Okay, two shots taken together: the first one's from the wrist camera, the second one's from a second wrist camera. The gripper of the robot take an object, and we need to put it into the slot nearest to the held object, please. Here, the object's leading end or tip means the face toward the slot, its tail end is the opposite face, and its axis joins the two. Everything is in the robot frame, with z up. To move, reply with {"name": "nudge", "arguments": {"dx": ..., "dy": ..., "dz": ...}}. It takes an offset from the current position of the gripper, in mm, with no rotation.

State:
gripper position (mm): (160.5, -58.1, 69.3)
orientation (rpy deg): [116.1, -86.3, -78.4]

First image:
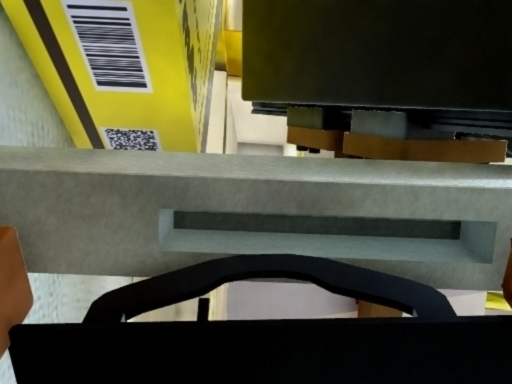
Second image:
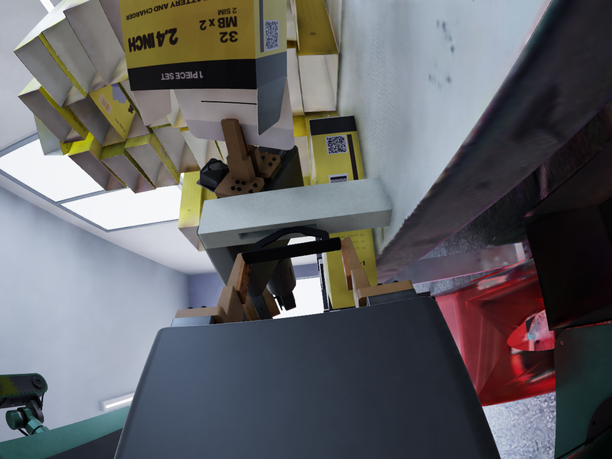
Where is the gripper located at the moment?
(160.5, -58.1, 69.3)
